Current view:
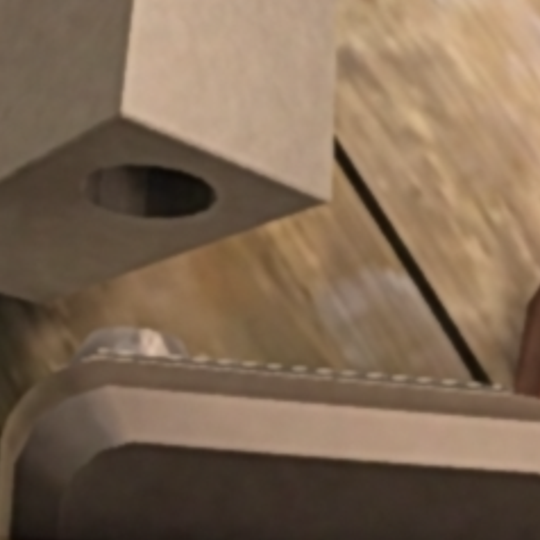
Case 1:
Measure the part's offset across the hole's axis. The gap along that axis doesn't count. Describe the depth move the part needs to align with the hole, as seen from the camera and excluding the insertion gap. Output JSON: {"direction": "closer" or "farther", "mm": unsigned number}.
{"direction": "farther", "mm": 6.4}

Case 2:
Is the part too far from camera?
No

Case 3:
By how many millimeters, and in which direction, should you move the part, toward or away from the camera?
6.4 mm away from the camera
